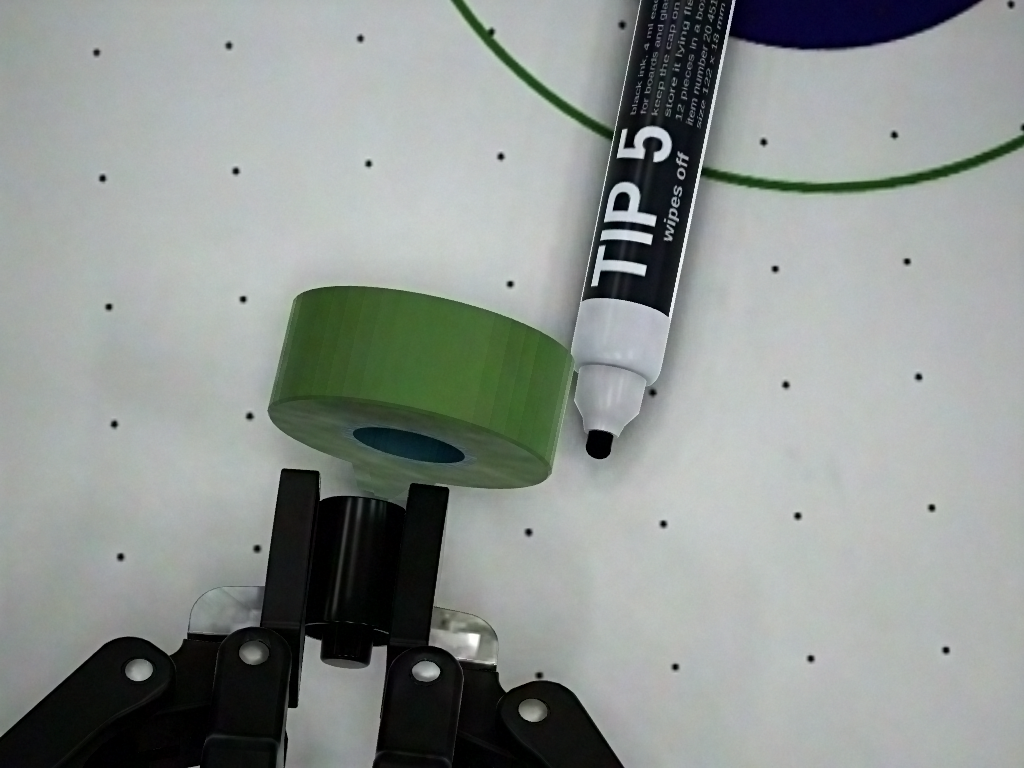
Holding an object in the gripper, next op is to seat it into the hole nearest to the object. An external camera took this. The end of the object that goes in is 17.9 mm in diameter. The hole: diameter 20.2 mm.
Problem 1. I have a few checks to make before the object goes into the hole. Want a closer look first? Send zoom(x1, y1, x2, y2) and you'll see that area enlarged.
zoom(120, 290, 520, 690)
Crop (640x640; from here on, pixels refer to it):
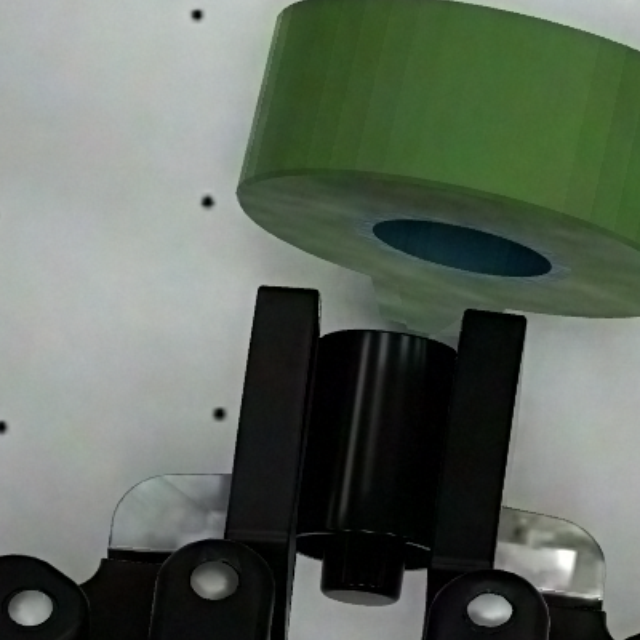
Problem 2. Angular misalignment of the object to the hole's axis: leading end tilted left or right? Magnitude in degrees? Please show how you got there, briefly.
Leading end at x=389, y=347
20 mm back along its center line: x=368, y=525
If it were straight, that would be at x=349, y=523
The difference has a component of 18.4 px right
At about 9.23 px/mm, that's 18.4 / 9.23 = 2.0 mm
Its tail end leans asin(2.0 / 20) = 6° that way, so its leading end points left
So: 6° left
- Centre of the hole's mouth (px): x=462, y=248
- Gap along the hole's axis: 13.0 mm
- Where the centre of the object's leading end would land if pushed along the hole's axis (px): x=415, y=235
